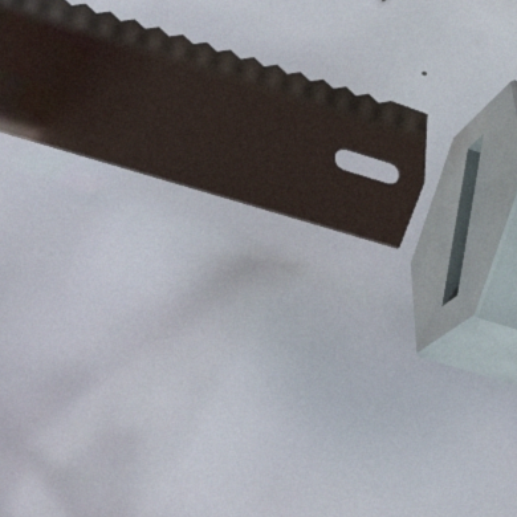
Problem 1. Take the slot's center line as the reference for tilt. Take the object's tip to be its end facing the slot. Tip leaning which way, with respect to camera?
Toward the camera.

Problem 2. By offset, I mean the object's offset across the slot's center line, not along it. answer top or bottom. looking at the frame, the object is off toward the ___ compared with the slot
top

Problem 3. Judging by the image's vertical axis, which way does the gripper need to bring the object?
Down
